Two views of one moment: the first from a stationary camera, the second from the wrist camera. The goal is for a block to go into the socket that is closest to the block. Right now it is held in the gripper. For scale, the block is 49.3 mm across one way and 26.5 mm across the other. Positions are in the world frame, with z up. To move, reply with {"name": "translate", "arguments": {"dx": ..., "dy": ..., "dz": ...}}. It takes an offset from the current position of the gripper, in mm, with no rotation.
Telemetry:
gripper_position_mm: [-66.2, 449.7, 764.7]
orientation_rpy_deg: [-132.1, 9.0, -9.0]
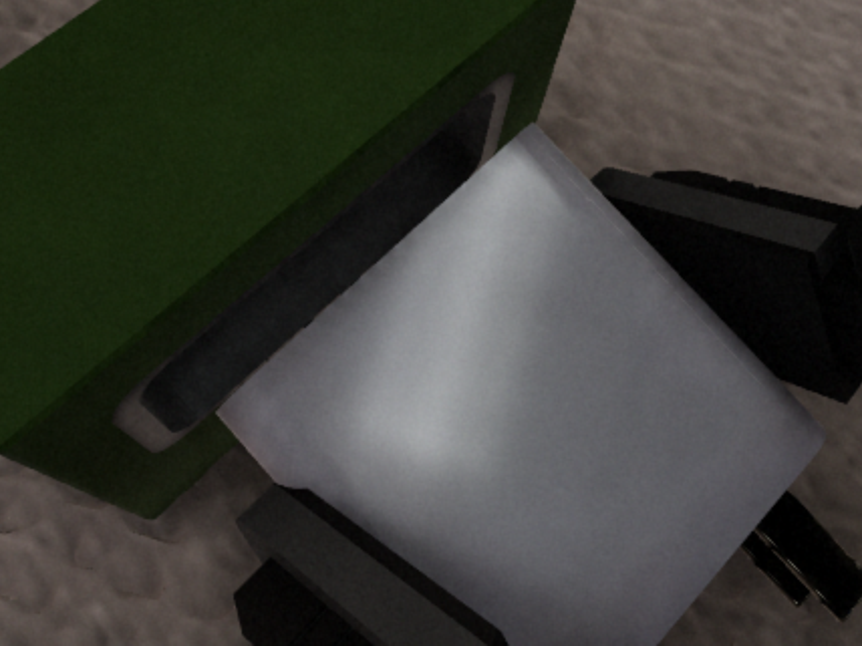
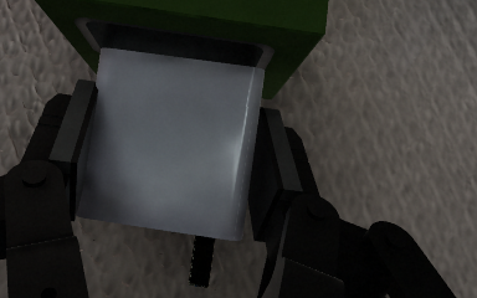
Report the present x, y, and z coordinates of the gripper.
[-66.2, 449.7, 764.7]
